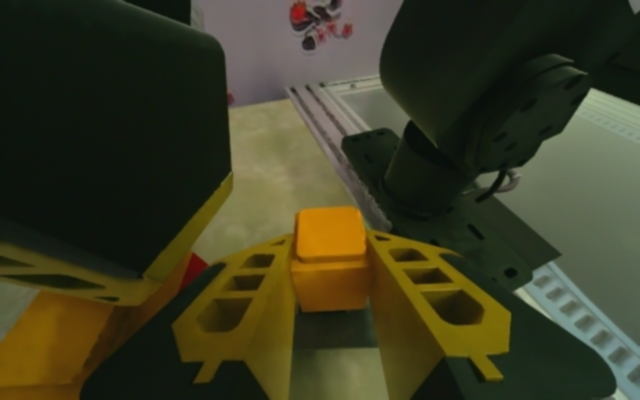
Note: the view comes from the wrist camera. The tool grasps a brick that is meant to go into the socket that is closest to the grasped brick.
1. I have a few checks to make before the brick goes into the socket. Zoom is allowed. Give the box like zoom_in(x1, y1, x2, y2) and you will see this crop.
zoom_in(250, 200, 410, 360)
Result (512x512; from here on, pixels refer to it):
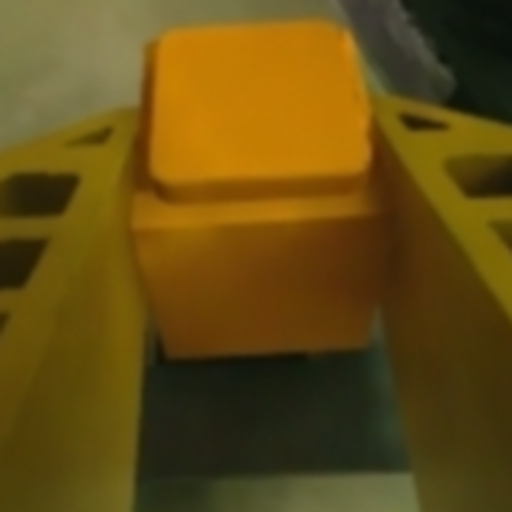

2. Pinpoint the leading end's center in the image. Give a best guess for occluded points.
[259, 257]

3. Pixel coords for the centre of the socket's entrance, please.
[233, 267]

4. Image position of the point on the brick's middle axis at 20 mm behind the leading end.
[257, 191]

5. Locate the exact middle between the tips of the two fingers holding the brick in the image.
[253, 126]

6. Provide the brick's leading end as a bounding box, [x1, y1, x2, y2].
[165, 174, 368, 359]

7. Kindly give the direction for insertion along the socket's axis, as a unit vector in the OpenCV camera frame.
[-0.02, 0.60, 0.80]

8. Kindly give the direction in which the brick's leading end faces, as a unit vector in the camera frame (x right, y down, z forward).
[0.05, 0.76, 0.64]

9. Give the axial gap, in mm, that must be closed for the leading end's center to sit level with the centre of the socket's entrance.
Unclear when looking along the axis: probably 10 to 24 mm. A look from the side would help.

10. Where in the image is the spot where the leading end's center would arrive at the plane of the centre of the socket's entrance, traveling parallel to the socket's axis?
[254, 276]

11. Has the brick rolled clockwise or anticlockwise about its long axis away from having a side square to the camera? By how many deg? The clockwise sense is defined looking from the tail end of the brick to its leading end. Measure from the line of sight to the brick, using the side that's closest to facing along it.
2° anticlockwise

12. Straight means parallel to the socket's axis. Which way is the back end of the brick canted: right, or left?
It's canted left.

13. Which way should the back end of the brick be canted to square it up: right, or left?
It should be canted right.

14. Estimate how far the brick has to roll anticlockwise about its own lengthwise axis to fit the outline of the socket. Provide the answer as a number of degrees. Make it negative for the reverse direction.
0

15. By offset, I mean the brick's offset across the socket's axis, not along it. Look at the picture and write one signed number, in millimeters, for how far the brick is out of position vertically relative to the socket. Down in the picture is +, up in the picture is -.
+2 mm

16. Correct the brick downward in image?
No

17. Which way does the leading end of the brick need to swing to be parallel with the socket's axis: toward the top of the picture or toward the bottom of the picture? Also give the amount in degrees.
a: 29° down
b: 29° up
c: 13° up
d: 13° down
c
